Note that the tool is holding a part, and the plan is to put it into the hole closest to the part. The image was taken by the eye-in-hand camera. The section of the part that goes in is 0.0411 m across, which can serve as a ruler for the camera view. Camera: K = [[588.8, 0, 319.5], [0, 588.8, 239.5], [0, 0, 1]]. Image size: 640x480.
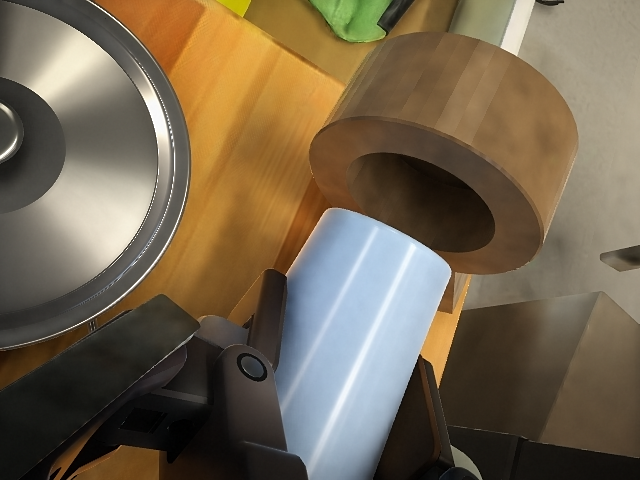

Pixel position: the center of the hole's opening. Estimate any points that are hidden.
(417,206)
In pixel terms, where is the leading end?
(388,239)
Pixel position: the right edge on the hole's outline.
(490,242)
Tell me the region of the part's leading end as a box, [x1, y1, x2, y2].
[327, 205, 453, 272]
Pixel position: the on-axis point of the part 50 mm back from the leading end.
(303,407)
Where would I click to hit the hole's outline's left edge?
(346,171)
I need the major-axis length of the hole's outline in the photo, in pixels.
161 px
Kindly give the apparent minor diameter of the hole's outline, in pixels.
80 px
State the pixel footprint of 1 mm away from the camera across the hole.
1.8
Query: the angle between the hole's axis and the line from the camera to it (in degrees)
60°
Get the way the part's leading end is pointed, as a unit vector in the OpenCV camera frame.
[0.46, -0.88, 0.12]
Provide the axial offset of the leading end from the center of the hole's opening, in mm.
11 mm
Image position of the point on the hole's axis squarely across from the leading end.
(400,239)
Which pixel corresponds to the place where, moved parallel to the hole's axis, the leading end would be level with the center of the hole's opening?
(405,207)
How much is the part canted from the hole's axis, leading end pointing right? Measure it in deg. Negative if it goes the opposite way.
0
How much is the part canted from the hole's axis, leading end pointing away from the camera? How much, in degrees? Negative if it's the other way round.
-16
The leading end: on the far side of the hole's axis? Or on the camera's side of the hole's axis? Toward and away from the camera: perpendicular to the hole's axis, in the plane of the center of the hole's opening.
far side
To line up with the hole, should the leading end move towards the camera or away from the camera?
towards
